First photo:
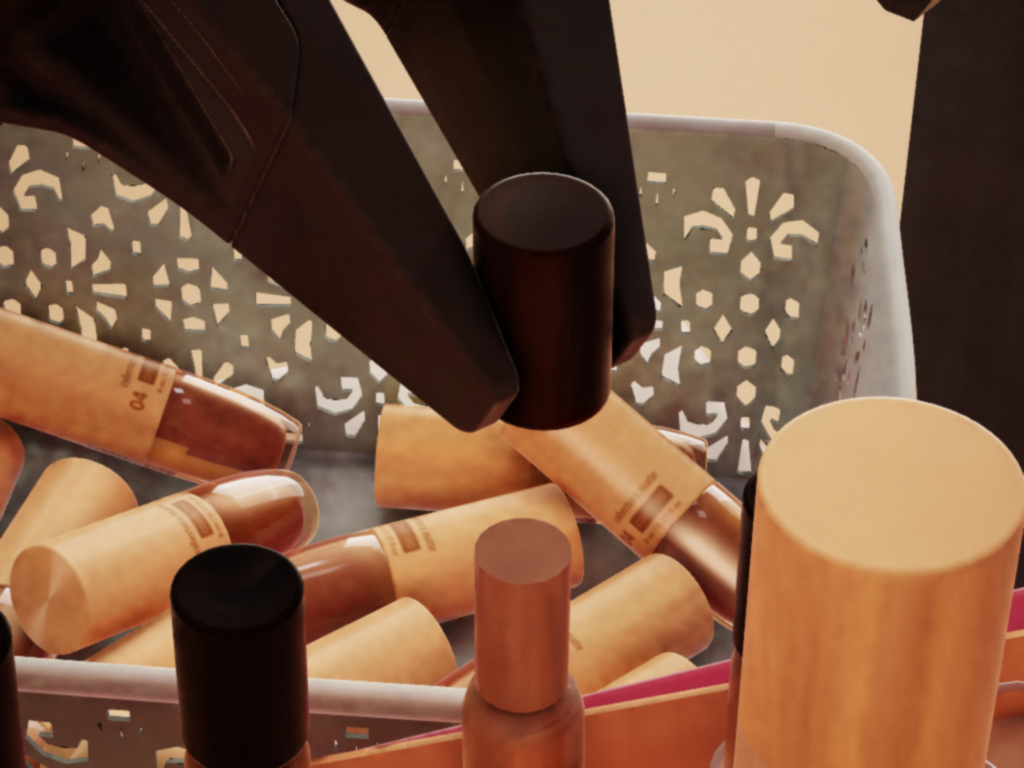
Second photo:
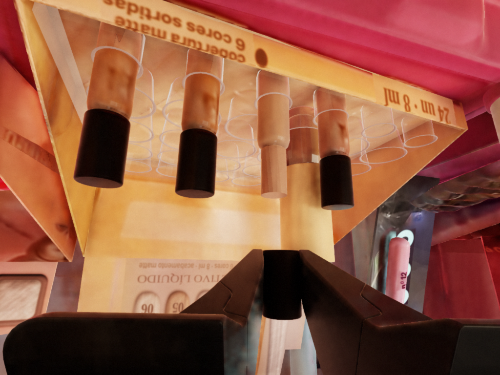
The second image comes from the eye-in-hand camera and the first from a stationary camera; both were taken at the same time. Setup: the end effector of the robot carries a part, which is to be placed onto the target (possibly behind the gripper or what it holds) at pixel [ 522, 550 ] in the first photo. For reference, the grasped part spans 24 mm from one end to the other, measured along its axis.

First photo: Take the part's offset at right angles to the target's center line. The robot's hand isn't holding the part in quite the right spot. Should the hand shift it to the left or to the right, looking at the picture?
It should shift it to the left.
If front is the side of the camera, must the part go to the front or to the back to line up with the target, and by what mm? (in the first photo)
To the front, 1.6 mm.
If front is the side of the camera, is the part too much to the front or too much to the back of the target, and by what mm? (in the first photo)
Too much to the back, 1.6 mm.
